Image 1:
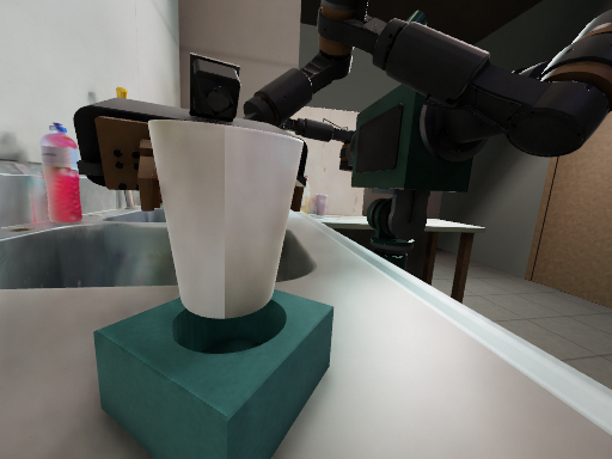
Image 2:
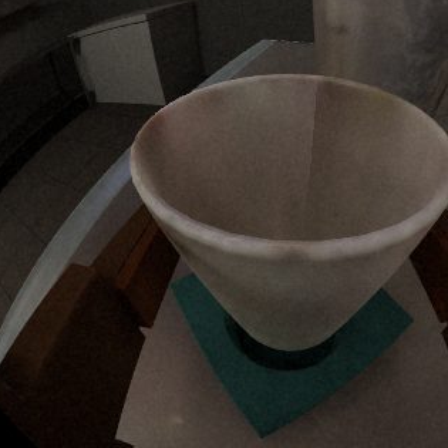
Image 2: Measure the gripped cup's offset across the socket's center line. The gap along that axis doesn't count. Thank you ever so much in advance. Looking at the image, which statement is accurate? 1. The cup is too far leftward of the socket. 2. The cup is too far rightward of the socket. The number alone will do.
2

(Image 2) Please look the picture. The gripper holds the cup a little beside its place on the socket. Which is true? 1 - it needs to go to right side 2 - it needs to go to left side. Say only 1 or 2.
2

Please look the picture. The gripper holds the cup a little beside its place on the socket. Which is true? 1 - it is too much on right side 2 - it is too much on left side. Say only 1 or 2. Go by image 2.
1

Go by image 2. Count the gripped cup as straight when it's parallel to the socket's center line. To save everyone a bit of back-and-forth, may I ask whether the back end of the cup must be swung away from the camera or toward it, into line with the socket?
Toward

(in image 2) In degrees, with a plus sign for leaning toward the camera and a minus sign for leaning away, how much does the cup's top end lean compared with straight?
-6.2°
